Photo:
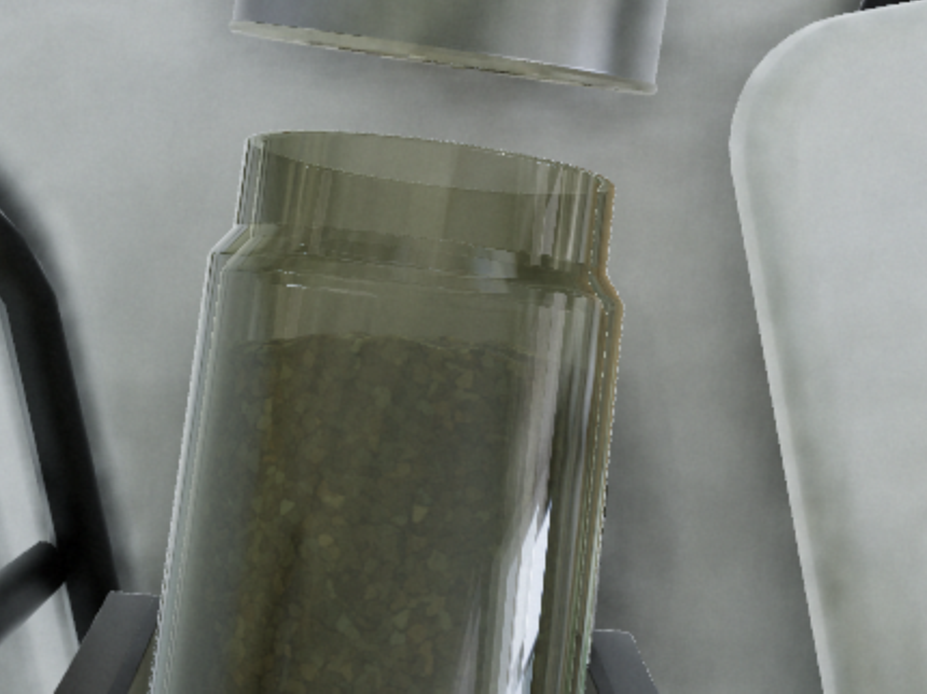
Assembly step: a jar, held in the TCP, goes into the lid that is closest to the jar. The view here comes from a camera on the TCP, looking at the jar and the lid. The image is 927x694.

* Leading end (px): (431,163)
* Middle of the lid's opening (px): (442,61)
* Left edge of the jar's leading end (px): (246,141)
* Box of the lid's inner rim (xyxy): [251, 34, 634, 88]
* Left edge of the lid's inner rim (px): (248,33)
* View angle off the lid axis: 89 degrees
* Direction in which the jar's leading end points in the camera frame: [0.11, -0.99, 0.12]
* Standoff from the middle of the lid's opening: 11.1 mm
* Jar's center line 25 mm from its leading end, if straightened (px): (400,387)
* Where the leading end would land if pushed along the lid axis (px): (445,62)
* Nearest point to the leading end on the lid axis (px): (427,164)
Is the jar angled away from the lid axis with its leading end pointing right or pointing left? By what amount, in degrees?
1 degree left
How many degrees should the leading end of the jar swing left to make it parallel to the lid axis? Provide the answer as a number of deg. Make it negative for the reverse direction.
-1
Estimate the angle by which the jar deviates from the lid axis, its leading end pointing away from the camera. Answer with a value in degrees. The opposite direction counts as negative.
11
